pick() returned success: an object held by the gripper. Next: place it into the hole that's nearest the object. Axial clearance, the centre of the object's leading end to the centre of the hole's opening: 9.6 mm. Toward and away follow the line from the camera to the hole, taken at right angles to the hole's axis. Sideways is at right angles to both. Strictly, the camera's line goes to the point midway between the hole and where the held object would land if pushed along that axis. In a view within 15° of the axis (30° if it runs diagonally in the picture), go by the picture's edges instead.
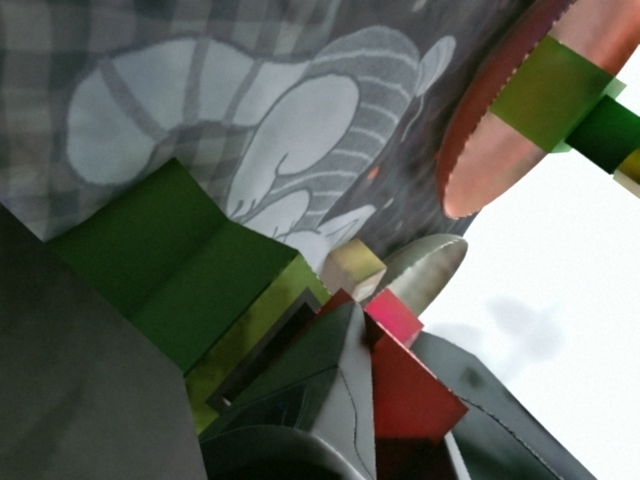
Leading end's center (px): (339, 361)
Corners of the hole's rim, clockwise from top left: (305, 301), (355, 364), (284, 453), (220, 398)
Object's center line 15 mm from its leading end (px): (359, 389)
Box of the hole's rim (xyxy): [220, 301, 355, 453]
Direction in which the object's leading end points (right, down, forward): [-0.28, -0.23, 0.93]
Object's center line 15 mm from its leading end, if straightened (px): (379, 387)
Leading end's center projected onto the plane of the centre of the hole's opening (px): (317, 347)
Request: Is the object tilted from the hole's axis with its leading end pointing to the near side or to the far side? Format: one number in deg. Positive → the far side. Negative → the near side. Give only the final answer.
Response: 19
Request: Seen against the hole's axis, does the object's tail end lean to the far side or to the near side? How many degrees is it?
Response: 19° to the near side
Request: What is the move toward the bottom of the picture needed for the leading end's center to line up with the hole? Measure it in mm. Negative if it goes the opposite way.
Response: 10.8
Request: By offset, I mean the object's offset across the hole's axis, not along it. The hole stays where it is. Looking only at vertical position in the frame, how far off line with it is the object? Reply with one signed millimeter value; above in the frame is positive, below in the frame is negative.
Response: +10.8 mm
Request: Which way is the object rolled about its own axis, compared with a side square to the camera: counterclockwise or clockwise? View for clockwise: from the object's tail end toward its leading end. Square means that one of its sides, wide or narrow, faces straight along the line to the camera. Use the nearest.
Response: Counterclockwise
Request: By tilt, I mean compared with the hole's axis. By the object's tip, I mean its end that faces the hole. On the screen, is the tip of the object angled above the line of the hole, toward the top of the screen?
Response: Yes
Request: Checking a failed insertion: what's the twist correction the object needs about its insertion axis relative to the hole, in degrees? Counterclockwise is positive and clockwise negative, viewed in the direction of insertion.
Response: -7°
